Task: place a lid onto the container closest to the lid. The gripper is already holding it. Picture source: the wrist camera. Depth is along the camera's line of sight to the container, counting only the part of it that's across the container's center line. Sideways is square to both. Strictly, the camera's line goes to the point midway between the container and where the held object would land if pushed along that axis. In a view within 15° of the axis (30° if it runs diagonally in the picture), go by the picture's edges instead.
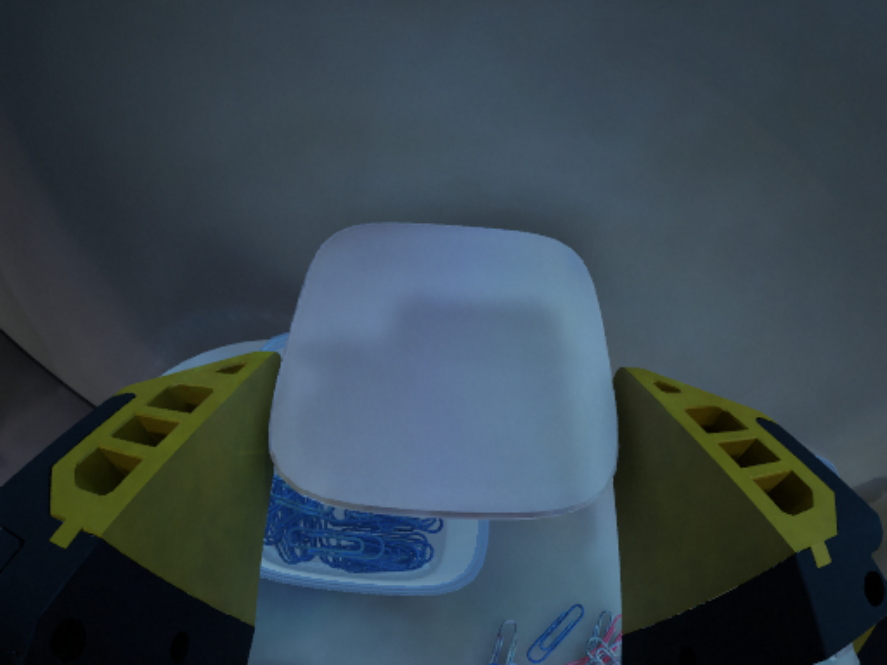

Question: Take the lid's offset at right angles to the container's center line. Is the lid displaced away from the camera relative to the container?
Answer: Yes

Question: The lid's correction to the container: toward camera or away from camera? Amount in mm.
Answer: Toward camera, 24.2 mm.

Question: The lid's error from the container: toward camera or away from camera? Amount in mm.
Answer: Away from camera, 24.2 mm.

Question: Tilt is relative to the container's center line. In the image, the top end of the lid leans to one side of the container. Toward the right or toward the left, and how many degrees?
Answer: Toward the left, 11°

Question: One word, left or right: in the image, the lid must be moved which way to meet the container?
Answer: left

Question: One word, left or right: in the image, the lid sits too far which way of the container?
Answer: right

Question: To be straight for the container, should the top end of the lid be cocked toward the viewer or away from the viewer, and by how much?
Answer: Away from the viewer, 8°

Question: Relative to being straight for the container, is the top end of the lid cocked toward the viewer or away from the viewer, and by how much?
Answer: Toward the viewer, 8°

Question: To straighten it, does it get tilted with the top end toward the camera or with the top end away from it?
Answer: Top away
